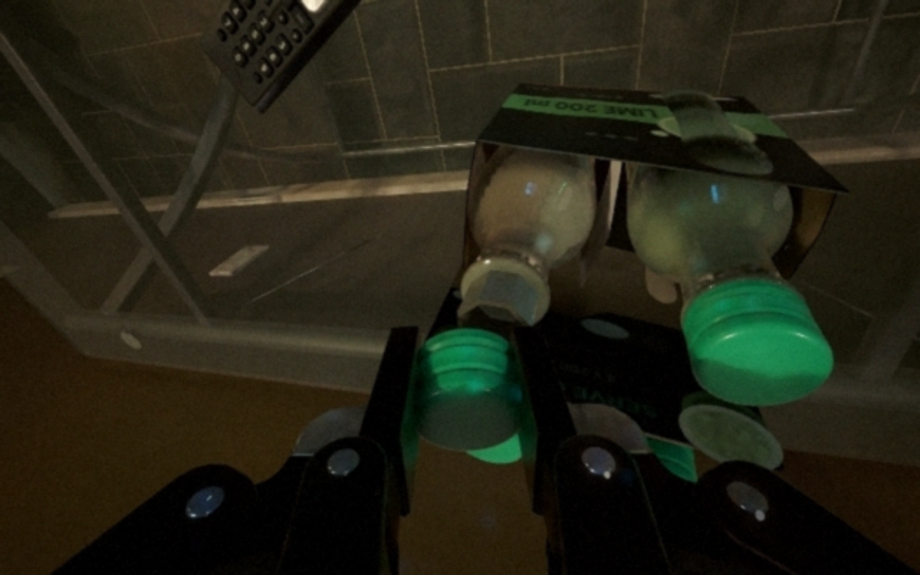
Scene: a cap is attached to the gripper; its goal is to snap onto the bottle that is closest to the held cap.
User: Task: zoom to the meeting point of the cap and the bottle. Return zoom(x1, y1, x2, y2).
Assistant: zoom(360, 280, 590, 510)
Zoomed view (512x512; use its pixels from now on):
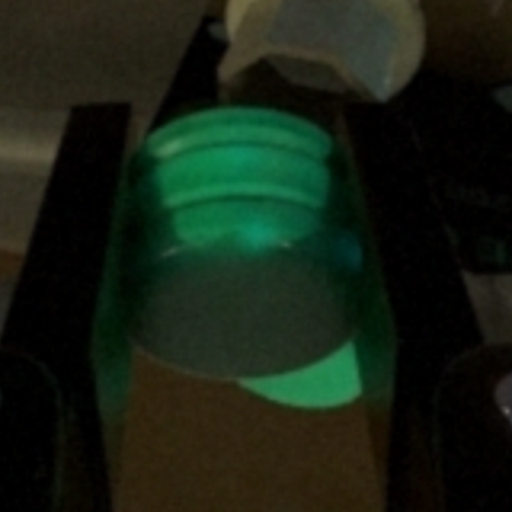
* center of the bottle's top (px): (296, 110)
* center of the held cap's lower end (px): (238, 184)
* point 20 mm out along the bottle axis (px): (253, 242)
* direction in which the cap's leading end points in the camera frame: [0.01, -0.64, 0.77]
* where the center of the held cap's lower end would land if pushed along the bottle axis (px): (262, 118)
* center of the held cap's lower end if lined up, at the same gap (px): (274, 177)

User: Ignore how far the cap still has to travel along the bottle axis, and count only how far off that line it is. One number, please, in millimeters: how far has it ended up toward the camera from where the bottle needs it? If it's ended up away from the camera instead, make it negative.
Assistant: -3.2 mm

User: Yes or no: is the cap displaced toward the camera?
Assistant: No

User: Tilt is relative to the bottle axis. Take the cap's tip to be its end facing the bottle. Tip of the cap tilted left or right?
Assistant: Left

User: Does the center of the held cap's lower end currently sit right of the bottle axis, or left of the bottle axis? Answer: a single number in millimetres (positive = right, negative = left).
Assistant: -3.5

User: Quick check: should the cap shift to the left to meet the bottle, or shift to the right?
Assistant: It should shift to the right.
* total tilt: 16.0 degrees
